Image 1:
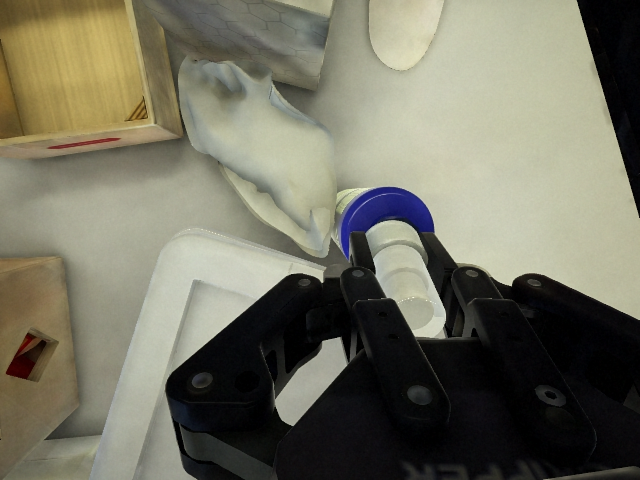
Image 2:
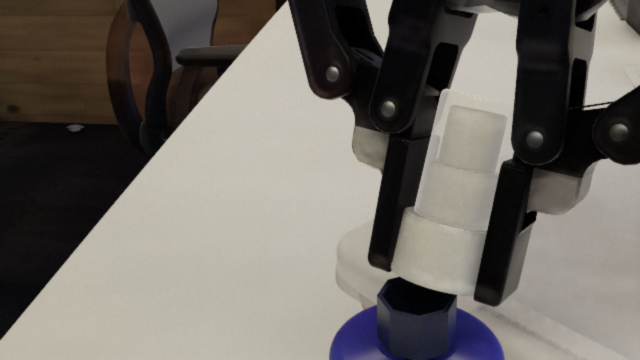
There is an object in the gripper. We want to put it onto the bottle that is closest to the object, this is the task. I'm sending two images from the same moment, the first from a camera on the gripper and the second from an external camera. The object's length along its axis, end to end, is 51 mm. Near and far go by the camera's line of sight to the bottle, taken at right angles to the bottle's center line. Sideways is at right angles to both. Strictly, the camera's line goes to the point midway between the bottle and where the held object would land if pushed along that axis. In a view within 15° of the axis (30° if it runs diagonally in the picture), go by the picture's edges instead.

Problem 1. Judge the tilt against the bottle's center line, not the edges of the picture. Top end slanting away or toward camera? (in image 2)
away
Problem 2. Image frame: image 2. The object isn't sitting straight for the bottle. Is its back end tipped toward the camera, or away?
Away
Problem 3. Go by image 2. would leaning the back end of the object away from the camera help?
no
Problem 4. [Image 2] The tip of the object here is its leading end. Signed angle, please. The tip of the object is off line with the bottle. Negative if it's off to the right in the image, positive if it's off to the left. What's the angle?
11°
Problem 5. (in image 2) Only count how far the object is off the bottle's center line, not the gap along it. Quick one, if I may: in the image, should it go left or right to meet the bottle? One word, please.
left
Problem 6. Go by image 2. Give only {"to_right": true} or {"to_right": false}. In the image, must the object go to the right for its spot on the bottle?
{"to_right": false}
